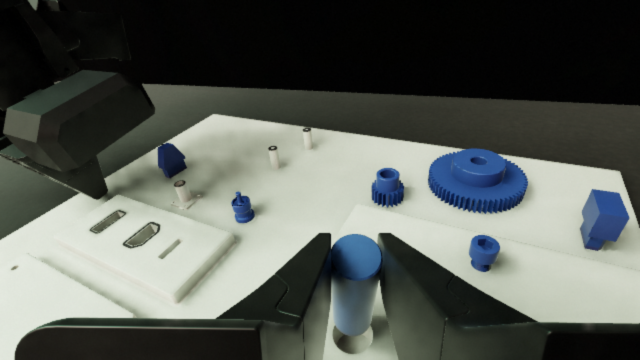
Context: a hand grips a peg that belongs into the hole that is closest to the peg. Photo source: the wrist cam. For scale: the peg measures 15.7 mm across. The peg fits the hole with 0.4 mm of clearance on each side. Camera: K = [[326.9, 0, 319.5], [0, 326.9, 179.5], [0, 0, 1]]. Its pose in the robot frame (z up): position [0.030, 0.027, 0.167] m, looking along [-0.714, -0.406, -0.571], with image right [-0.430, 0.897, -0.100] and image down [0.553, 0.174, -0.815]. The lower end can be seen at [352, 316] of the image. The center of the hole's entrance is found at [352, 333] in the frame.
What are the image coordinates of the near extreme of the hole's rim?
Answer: [354, 353]
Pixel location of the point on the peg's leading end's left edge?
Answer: [332, 316]
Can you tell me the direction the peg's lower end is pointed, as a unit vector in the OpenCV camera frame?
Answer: [0.05, 0.68, 0.73]
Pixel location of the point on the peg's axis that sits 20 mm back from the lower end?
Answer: [353, 295]
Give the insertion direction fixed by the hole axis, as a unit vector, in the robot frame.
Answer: [0.00, 0.00, -1.00]
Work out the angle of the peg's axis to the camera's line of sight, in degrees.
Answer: 20
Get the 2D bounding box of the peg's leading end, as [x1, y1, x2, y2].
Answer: [333, 297, 371, 336]
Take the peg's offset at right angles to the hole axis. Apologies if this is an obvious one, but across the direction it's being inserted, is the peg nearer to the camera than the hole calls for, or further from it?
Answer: further
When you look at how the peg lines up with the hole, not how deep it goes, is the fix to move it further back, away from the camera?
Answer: No
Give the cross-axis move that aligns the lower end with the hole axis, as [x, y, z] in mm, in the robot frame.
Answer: [1.5, 0.3, 0.0]
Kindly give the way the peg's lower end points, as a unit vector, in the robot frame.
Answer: [-0.17, -0.14, -0.98]
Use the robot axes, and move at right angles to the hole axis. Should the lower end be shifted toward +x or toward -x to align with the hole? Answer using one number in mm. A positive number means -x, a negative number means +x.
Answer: -1
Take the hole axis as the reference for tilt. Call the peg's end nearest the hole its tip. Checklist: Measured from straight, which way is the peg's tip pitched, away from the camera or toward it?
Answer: The tip is pitched 12° away from the camera.
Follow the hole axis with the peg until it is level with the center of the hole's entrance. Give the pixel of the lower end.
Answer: [353, 330]
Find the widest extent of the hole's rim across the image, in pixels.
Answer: 40
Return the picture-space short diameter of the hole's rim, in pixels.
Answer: 38
